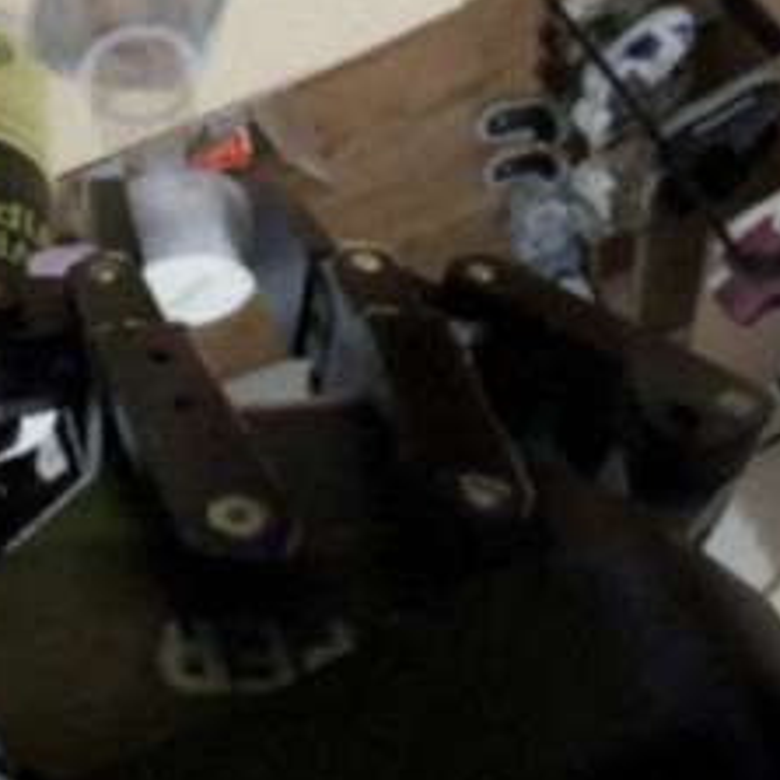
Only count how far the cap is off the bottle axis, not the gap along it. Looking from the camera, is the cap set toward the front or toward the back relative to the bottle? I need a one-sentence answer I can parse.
It is set toward the back.

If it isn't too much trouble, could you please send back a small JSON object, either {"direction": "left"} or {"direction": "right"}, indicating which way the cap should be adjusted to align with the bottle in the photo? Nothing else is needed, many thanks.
{"direction": "left"}

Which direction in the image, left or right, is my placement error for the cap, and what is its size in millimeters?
Right, 3.2 mm

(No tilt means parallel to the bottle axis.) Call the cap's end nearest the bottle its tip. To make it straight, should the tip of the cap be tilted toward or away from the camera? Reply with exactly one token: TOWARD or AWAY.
AWAY

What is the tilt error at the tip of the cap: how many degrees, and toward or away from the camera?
7° toward the camera

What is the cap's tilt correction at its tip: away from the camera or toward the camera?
The tip needs 7° away from the camera.
